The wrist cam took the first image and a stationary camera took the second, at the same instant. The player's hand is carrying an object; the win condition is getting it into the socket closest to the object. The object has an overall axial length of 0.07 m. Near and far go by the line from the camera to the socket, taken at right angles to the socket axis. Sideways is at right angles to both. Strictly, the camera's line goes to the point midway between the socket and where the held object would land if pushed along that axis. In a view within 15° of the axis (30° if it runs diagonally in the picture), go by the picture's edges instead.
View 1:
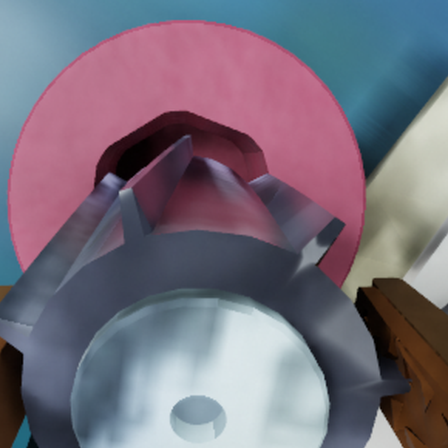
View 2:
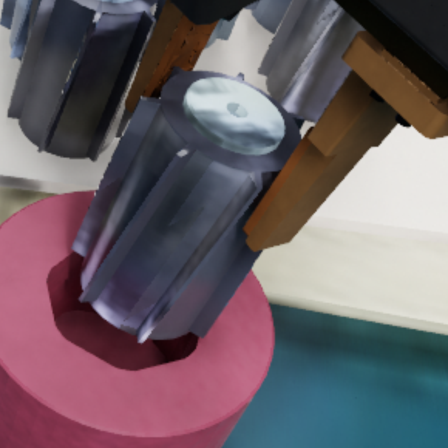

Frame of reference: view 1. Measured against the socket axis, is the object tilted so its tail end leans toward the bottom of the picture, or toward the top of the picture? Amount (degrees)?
7 deg down
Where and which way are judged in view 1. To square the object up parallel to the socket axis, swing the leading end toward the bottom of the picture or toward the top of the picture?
down
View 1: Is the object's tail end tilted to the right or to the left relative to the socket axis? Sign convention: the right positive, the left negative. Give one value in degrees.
0
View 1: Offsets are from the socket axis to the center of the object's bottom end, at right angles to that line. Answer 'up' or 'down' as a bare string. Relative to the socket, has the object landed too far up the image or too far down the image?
down
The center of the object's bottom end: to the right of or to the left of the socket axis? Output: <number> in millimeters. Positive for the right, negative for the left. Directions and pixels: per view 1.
1.0
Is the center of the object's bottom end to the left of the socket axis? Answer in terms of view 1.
no
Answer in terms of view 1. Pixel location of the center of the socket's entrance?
[182, 210]
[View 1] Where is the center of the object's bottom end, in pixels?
[185, 232]
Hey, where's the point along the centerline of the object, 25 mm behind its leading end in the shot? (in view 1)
[188, 267]
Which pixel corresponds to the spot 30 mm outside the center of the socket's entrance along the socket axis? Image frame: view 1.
[183, 227]
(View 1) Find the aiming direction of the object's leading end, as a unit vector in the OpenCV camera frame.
[0.05, -0.28, 0.96]
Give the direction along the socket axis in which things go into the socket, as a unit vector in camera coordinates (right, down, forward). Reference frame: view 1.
[0.06, -0.16, 0.99]
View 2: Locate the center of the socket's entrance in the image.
[126, 302]
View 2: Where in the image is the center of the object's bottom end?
[141, 289]
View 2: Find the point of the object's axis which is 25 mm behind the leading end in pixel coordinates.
[172, 232]
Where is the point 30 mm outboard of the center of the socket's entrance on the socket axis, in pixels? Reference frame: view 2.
[152, 237]
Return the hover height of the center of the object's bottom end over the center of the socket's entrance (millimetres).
2.5
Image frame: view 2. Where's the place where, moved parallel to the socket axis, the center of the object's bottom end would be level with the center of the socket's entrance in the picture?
[139, 294]
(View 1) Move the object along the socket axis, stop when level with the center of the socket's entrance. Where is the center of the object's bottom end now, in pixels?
[185, 231]
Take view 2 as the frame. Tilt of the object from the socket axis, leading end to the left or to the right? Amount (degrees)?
4 deg left
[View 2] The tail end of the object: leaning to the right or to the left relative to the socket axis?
right
